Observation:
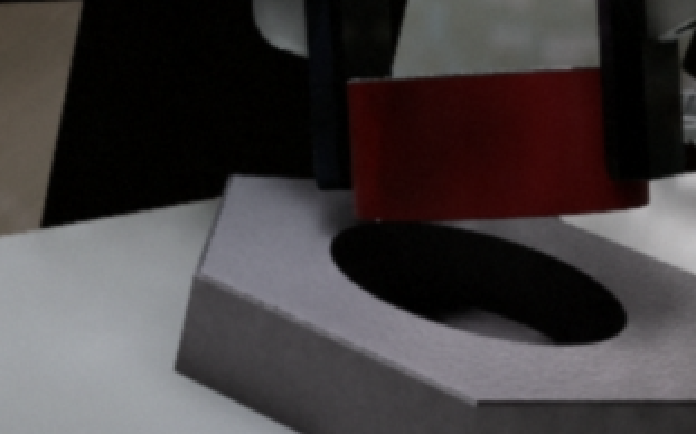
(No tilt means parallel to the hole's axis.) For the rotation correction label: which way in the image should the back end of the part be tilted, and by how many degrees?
Right, 17°
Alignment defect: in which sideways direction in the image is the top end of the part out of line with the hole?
Left
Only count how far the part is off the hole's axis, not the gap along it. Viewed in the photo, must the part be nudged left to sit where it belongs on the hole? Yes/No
Yes
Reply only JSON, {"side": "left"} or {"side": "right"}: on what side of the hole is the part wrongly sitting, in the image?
{"side": "right"}
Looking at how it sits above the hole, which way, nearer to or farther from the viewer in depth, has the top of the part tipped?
Away from the viewer
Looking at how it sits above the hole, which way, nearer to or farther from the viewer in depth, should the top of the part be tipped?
Toward the viewer
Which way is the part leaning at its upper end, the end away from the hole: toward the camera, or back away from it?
Back away from it
